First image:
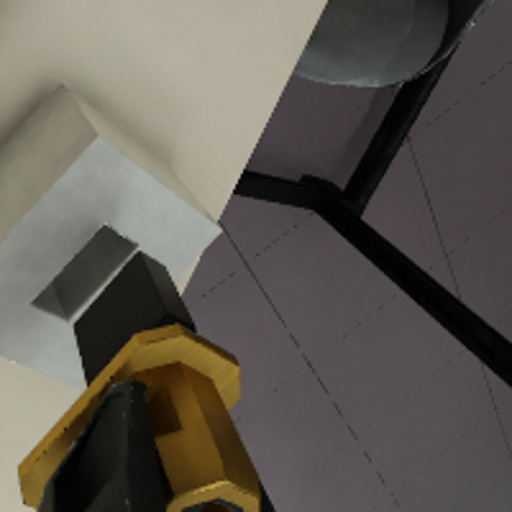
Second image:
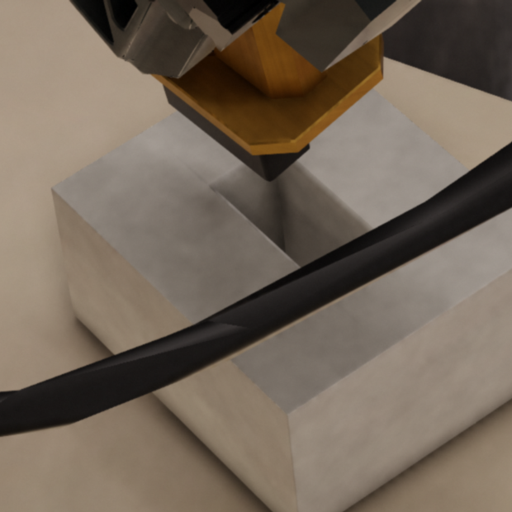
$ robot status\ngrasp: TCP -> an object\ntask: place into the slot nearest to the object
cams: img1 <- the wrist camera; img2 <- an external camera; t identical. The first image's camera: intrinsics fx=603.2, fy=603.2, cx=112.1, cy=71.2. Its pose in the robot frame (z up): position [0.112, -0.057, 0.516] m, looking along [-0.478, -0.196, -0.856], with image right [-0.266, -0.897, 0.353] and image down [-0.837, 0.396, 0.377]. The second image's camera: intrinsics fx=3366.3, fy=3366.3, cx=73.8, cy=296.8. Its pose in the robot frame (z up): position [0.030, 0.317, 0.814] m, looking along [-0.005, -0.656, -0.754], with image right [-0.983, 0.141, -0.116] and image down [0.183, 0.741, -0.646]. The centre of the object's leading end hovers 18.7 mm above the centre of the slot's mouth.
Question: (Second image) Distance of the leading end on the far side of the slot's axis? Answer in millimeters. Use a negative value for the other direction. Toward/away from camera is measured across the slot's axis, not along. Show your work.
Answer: The second image: leading end at (239, 125), slot at (297, 213)
The first image: leading end at (118, 294), slot at (85, 274)
Let g be the gap along the axis, d the offset away from the second image's camera, and s the offset to the right in the second image
s ≈ -8.0 mm
In the second image it looks 15.3 mm out along the axis: 0.67 g + 0.74 d + 0.01 s = 15.3
In the first image it looks 5.0 mm across the axis (right is positive): 0.99 d - 0.13 s = 5.0
Solving: g = 18.5 mm, d = 4.0 mm
Answer: 4.0
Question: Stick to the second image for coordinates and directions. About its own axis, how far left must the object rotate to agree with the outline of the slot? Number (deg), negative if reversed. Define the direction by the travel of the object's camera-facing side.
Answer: 4
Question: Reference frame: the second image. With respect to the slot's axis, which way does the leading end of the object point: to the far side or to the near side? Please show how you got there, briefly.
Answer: Leading end at (239, 125)
10 mm back along its center line: (229, 90)
If it were straight, that would be at (234, 83)
The difference has a component of 5.1 px to the near side
At about 4.41 px/mm, that's 5.1 / 4.41 = 1.2 mm
Its rear end leans asin(1.2 / 10) = 7° that way, so its leading end points to the far side
Answer: Far side
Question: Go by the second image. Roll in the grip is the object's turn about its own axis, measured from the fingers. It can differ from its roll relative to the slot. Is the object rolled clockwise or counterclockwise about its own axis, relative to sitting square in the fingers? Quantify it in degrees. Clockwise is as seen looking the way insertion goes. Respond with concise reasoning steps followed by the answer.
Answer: Across its leading end, its midline runs from (217, 144) to (261, 107)
Square in the fingers, that would run from (216, 144) to (261, 107)
So it's rolled about 1° counterclockwise
Answer: 1° counterclockwise
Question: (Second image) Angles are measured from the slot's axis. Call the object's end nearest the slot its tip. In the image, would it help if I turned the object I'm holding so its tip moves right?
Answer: No
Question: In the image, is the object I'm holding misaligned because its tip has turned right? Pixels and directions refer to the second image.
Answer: Yes
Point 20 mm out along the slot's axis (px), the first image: (111, 327)
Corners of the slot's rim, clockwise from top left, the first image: (105, 223), (138, 245), (67, 321), (31, 304)
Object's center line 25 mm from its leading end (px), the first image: (146, 374)
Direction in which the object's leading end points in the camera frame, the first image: [-0.22, -0.32, 0.92]
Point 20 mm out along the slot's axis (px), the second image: (289, 132)
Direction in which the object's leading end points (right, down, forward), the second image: [0.21, 0.54, 0.82]
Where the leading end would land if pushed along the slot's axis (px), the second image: (248, 201)
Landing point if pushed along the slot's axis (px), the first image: (93, 247)
